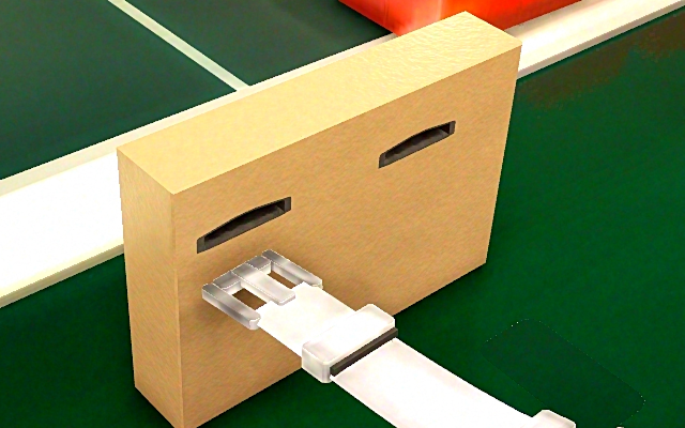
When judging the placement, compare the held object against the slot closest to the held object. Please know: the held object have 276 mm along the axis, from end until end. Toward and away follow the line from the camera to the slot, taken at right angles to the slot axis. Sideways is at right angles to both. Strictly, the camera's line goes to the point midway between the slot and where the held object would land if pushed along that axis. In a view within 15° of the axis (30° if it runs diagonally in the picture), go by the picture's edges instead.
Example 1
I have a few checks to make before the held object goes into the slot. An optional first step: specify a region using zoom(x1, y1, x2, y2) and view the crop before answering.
zoom(30, 28, 430, 428)
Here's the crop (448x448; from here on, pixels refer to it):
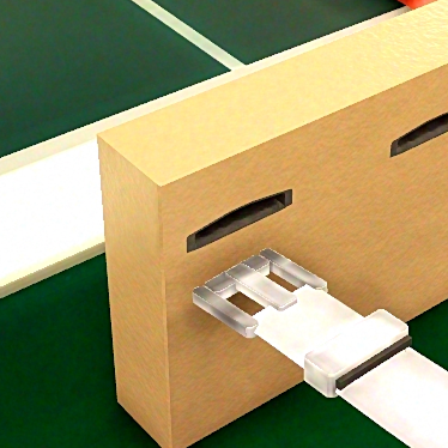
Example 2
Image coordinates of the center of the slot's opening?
(240, 217)
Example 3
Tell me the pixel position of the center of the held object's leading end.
(229, 270)
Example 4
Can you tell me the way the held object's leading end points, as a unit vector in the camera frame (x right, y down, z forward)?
[-0.68, -0.39, 0.62]
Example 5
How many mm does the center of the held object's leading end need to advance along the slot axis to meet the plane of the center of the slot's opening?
3 mm
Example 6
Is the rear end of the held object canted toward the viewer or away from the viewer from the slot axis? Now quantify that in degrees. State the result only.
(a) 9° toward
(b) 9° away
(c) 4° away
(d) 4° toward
d
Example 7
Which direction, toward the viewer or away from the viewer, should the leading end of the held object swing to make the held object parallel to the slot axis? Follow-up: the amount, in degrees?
4° toward
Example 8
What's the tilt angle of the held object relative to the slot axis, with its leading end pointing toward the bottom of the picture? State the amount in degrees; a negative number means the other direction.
5
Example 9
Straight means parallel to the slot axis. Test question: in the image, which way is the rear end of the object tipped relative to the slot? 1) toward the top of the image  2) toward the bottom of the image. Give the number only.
1
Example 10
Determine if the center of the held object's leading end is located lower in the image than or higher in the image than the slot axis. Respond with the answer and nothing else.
Lower
